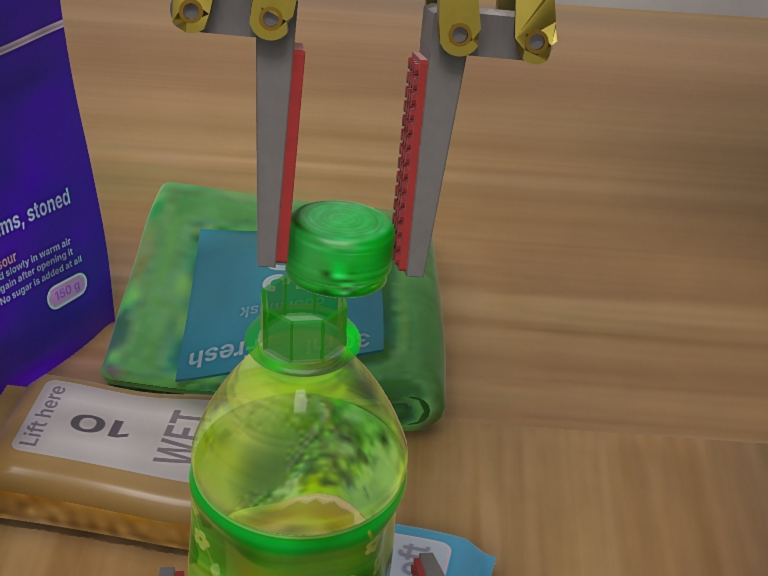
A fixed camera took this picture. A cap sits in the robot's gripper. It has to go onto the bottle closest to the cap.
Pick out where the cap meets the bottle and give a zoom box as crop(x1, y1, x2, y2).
crop(220, 130, 460, 370)
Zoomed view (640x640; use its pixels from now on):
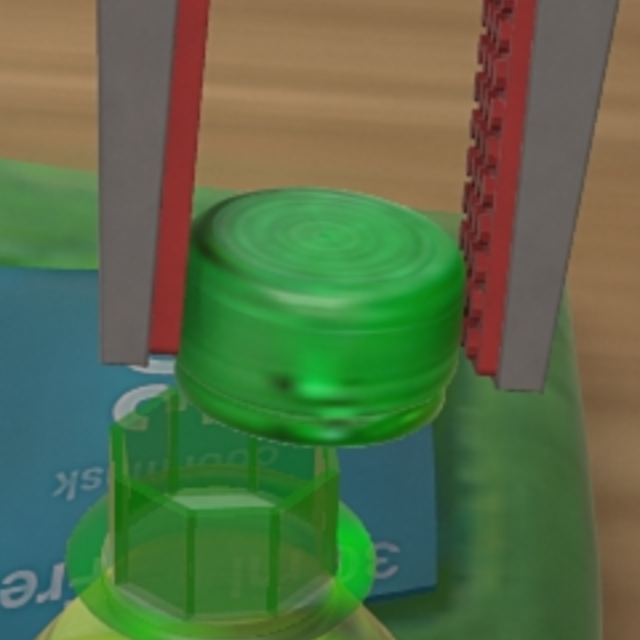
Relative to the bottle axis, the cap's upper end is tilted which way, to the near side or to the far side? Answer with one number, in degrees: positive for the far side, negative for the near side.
9
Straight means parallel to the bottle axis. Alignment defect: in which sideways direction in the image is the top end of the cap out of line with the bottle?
Right
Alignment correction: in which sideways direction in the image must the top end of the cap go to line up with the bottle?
Left
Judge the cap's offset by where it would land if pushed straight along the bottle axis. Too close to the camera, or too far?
Too far.
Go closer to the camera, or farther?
Closer.
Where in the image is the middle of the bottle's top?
(224, 449)
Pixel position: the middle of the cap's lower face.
(309, 386)
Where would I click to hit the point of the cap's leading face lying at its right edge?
(444, 398)
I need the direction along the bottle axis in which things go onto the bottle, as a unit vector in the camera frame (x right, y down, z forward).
[-0.05, 0.81, 0.58]
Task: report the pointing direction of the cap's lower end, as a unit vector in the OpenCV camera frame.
[-0.11, 0.89, 0.45]
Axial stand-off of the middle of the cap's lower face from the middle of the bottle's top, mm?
3 mm
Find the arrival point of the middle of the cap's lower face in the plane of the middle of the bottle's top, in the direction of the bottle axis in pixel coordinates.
(308, 409)
